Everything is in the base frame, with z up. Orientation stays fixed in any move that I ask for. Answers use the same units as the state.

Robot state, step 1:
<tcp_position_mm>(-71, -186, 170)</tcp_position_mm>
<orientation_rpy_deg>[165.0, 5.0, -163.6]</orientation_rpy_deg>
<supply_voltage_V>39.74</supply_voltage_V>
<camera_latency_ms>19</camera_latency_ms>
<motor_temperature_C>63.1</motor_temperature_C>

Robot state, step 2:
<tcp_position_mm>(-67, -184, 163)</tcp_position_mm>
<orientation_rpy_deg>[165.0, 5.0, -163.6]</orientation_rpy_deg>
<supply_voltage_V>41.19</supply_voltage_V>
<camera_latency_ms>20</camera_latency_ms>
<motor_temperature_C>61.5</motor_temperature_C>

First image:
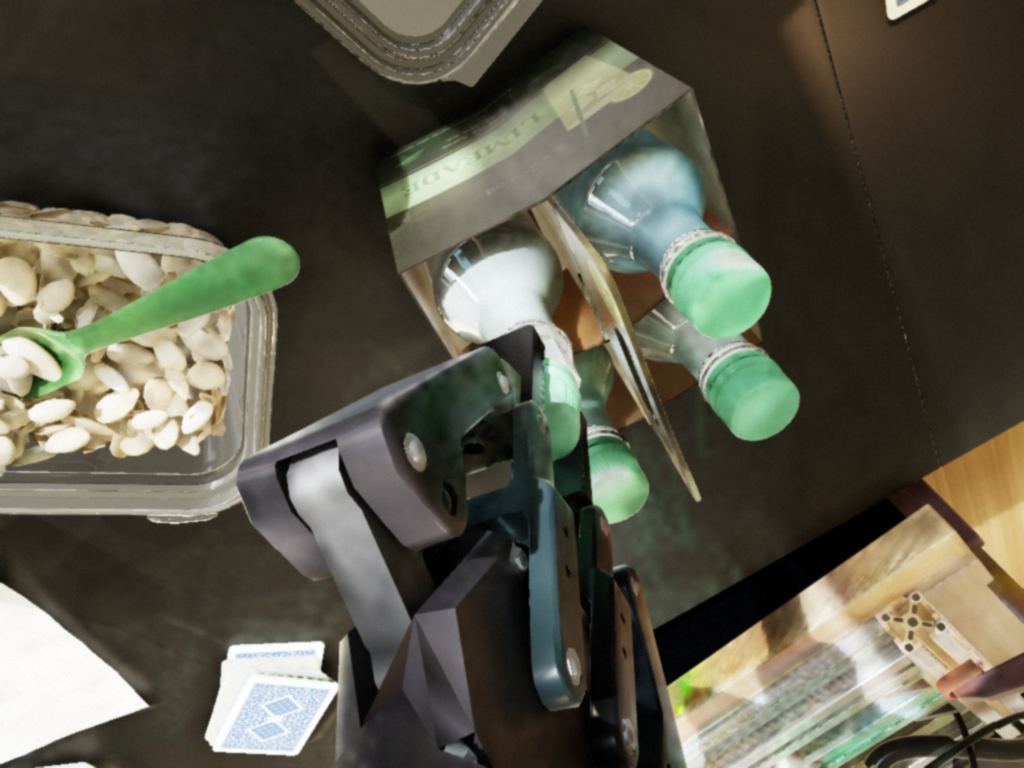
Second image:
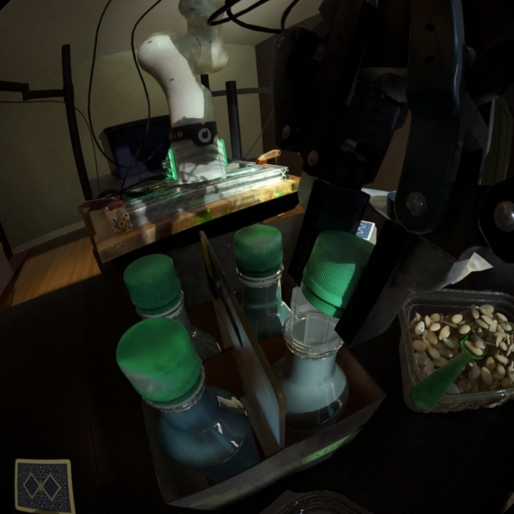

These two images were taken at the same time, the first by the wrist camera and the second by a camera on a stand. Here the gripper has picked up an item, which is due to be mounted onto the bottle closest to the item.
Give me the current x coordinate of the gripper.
-67 mm
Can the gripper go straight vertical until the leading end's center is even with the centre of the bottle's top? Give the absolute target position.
(-67, -184, 160)
